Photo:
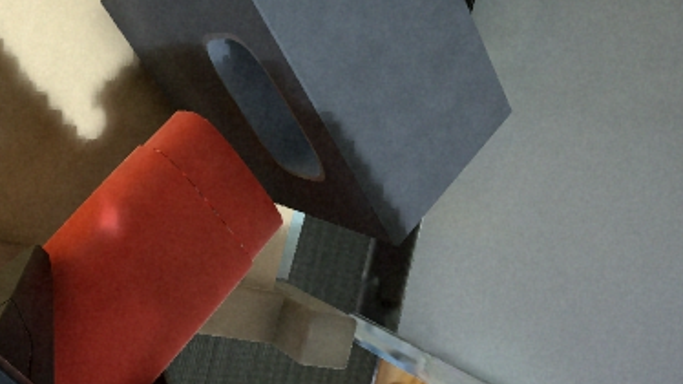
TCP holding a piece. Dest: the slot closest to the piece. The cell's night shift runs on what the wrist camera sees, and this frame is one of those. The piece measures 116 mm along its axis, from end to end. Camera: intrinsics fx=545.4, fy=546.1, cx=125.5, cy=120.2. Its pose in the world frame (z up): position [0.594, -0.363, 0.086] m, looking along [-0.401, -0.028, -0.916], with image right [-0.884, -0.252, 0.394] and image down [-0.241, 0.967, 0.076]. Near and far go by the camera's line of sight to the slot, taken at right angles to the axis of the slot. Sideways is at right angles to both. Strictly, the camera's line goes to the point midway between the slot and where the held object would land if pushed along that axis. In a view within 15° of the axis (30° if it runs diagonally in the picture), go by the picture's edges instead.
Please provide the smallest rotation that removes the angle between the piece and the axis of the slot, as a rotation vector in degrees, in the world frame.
[-1, 1, -3]

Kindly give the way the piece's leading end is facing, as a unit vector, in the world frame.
[-0.55, -0.84, -0.02]

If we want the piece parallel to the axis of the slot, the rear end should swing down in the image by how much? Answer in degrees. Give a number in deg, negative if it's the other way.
-3

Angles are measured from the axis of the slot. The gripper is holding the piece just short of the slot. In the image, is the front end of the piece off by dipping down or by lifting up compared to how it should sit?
up

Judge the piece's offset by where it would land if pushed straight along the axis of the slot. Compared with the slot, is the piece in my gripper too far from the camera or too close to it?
It's too far from the camera.

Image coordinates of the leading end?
(231, 168)

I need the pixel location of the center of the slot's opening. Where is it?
(263, 110)

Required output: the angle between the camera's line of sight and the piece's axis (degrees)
71

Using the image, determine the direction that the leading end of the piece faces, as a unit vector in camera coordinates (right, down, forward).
[0.69, -0.68, 0.26]

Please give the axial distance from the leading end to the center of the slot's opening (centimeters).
1.3

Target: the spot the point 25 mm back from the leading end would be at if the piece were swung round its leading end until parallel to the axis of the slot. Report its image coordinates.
(162, 236)

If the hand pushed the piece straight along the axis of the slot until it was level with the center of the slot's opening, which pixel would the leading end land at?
(264, 135)
